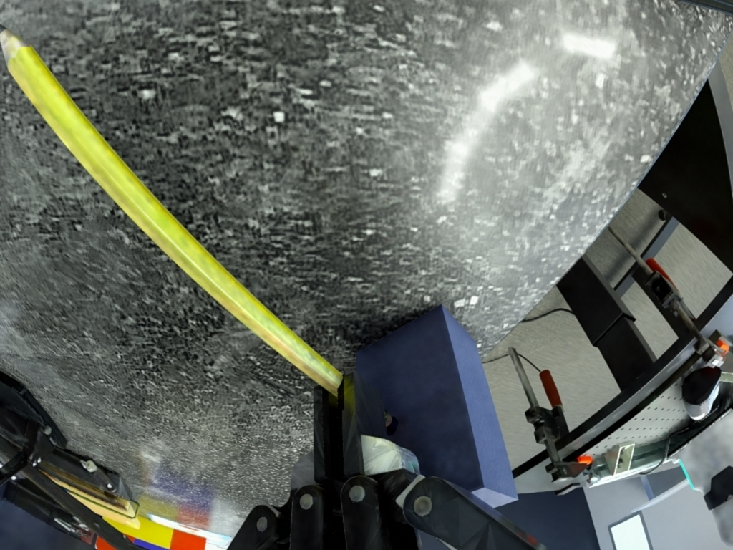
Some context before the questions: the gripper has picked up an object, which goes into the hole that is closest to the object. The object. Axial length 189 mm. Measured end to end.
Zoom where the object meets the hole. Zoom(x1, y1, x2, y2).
zoom(340, 370, 440, 470)
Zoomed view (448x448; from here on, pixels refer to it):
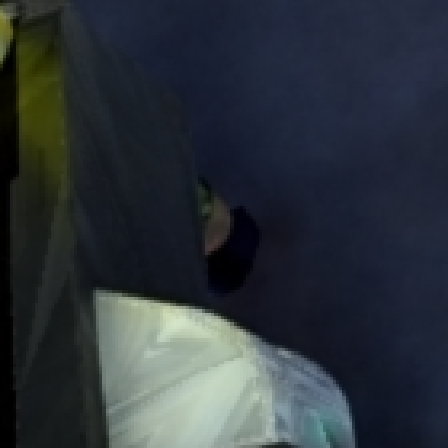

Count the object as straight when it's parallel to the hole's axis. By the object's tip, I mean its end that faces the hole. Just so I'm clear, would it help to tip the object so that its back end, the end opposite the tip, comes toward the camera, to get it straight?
No

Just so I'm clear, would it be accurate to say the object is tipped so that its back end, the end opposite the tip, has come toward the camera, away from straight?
Yes

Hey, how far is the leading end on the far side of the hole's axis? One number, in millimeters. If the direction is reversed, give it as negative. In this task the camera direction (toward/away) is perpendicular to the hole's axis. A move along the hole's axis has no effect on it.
-0.6

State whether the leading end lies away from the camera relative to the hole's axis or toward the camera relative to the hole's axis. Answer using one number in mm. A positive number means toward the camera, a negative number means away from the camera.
+0.6
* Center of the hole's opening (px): [217, 251]
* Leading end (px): [205, 228]
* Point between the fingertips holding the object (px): [40, 81]
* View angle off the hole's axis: 43°
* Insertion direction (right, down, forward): [0.64, 0.60, 0.48]
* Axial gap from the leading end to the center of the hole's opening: 3.7 mm
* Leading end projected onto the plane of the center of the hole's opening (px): [228, 240]
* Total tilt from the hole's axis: 11°
